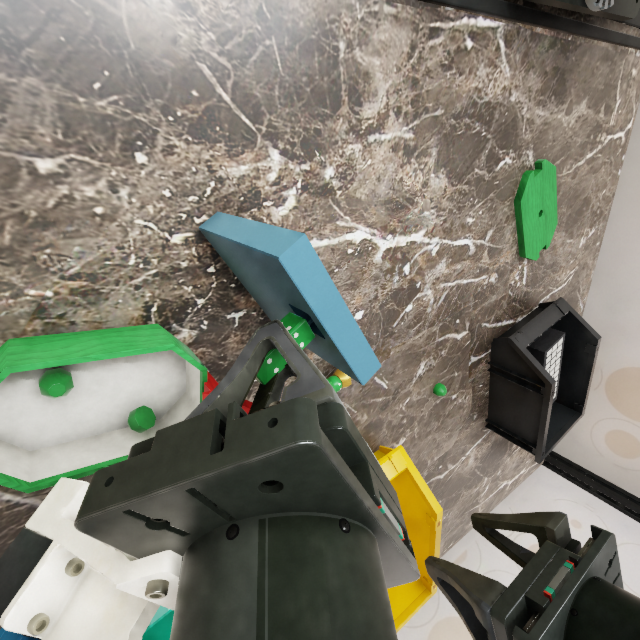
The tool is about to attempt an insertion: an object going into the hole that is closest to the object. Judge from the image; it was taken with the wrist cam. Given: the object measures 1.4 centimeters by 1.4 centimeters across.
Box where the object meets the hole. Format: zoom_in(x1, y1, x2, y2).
zoom_in(230, 280, 340, 390)
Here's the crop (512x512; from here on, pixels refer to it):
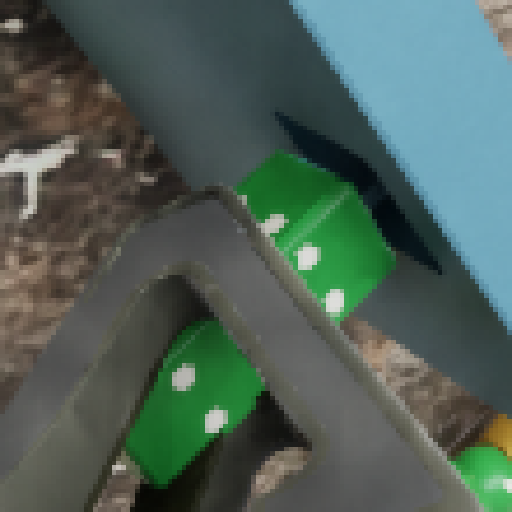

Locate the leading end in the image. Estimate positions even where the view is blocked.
[339, 204]

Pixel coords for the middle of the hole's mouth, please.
[357, 192]

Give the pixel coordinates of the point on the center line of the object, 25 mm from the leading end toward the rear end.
[176, 361]

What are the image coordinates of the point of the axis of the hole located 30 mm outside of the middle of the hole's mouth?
[157, 389]

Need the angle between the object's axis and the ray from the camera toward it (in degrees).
72°

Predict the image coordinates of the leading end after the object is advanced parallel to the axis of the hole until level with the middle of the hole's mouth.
[350, 194]

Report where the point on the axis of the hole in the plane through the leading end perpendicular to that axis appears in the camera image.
[347, 202]

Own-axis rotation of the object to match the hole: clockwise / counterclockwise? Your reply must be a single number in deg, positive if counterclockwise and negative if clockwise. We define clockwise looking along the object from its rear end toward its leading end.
1

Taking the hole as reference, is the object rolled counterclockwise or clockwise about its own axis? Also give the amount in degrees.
clockwise, 1°

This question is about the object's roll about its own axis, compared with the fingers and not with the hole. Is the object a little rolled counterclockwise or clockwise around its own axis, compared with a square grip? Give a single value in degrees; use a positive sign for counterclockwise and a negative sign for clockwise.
-1

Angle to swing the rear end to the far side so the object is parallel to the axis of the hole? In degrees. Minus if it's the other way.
6

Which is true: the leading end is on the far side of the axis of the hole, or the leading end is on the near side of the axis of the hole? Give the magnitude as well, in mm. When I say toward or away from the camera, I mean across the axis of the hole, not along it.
Can't tell exactly from this view: probably between 3.0 mm to the near side and 7.0 mm to the far side. A closer look or another angle would help.
